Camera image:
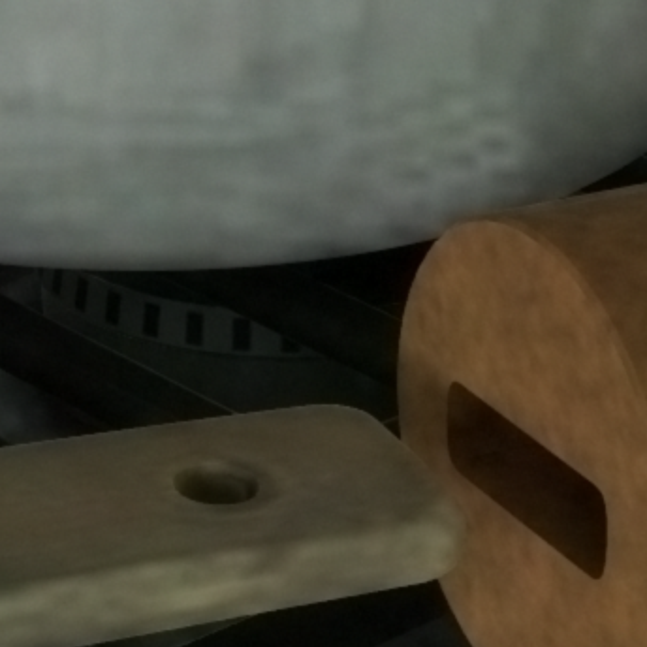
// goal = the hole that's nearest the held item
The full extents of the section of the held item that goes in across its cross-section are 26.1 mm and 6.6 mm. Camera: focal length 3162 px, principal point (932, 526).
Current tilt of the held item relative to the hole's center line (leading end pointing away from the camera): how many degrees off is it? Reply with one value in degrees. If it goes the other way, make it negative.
-0.3
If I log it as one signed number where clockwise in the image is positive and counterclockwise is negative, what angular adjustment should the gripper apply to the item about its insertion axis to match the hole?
-3.1°
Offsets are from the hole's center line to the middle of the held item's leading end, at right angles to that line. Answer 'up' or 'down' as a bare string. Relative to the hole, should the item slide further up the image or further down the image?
down
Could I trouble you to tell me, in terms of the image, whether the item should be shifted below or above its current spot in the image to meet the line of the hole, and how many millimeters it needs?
Below, 1.8 mm
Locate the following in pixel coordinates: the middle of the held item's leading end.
(422, 482)
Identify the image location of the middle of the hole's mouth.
(524, 478)
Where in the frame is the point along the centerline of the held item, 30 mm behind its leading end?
(108, 534)
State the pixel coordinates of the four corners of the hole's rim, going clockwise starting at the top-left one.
(447, 373), (608, 495), (605, 589), (446, 462)
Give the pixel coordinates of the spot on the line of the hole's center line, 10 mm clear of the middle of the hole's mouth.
(429, 501)
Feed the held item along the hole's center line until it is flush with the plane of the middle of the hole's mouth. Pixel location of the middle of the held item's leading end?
(519, 459)
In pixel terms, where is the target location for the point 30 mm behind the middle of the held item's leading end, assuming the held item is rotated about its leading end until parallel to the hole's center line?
(114, 556)
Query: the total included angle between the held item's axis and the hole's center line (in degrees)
3.8 degrees
